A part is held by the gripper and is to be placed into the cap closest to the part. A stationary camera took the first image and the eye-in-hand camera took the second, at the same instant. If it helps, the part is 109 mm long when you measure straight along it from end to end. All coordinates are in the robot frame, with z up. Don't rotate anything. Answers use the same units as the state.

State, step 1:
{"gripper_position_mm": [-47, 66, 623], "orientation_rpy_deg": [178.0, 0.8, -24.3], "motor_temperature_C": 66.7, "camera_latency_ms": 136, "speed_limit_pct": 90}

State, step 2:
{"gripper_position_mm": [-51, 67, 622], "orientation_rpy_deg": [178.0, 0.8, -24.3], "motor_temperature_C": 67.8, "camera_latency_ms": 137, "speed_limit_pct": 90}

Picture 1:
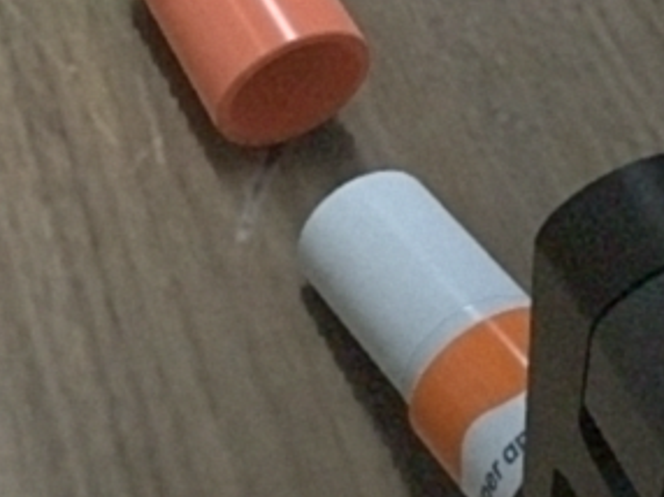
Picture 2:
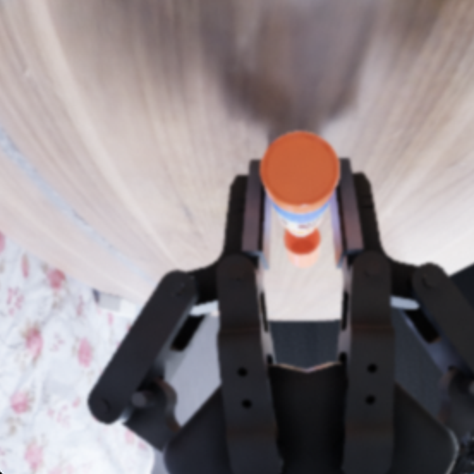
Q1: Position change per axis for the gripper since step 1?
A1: [-4, 1, -1]
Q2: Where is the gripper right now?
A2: [-51, 67, 622]
